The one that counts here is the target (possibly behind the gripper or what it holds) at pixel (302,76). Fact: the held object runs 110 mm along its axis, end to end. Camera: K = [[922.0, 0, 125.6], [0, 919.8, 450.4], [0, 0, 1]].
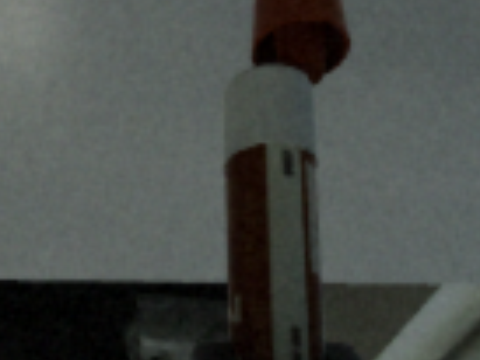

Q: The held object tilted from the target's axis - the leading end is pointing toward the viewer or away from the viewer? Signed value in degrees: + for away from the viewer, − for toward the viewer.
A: 0
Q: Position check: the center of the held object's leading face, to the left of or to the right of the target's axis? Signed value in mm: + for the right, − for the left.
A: -6.8
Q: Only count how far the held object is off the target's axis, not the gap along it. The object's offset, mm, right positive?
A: -6.8 mm
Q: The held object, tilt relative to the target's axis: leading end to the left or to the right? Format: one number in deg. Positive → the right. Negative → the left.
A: +1
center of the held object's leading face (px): (267, 92)
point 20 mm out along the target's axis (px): (308, 168)
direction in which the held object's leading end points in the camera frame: [0.01, -0.96, 0.26]
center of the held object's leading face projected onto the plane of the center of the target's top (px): (266, 81)
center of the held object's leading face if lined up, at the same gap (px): (302, 87)
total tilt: 1 degree
